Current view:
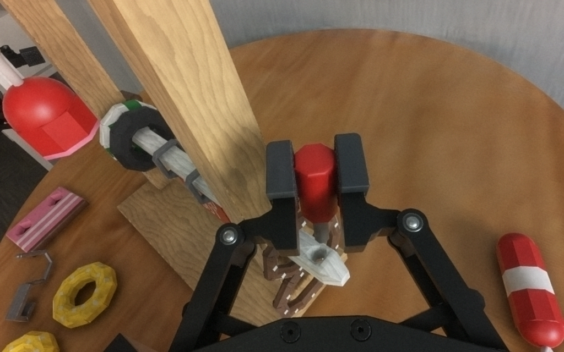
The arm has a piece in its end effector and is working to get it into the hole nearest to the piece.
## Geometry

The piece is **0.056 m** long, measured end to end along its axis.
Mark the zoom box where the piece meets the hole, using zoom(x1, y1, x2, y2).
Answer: zoom(280, 180, 380, 280)
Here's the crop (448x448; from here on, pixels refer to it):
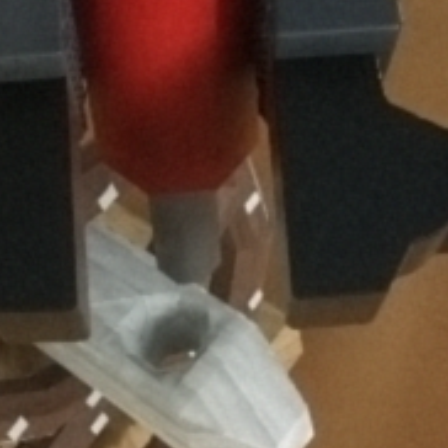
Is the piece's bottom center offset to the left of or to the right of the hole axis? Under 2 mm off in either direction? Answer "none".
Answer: right
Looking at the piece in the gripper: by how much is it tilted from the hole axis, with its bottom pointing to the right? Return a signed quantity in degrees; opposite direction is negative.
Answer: -5
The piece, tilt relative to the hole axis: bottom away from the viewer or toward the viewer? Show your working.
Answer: If it were straight, the piece would be seen about 31° from end-on
It's seen about 26° from end-on
Its top leans 31 - 26 = 5° toward the viewer, so its bottom points away from the viewer
Answer: away
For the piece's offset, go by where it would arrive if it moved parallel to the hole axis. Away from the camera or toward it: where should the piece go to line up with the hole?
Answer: Away from it
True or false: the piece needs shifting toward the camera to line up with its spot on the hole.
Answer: False
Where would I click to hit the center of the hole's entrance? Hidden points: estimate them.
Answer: (165, 332)
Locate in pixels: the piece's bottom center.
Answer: (189, 272)
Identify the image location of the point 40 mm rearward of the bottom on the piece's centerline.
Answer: (167, 36)
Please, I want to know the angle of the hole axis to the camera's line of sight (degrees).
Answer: 29°
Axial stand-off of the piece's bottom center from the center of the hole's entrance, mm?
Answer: 17.2 mm
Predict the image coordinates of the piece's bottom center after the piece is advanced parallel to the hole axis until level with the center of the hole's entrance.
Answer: (215, 355)
